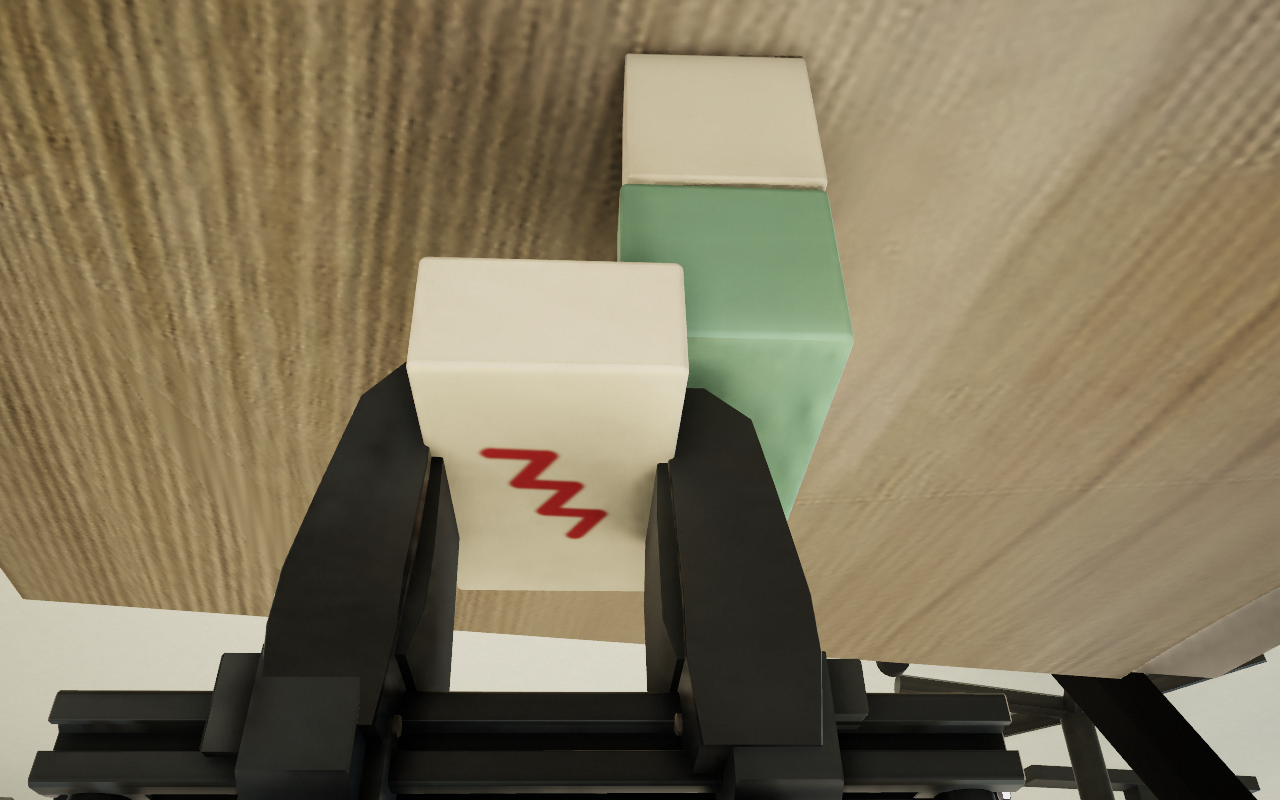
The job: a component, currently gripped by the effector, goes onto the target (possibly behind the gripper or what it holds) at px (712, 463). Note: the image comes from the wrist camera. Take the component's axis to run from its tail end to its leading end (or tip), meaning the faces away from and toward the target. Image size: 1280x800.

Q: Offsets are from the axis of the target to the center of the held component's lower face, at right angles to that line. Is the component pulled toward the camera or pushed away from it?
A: pulled
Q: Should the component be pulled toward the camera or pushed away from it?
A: pushed
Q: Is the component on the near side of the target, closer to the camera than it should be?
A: Yes
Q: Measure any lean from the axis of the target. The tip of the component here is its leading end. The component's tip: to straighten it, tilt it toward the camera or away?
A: Away, by 3°.
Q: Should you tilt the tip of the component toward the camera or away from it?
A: away
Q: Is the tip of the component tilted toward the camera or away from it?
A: toward
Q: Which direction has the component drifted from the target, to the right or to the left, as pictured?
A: It has drifted to the left.
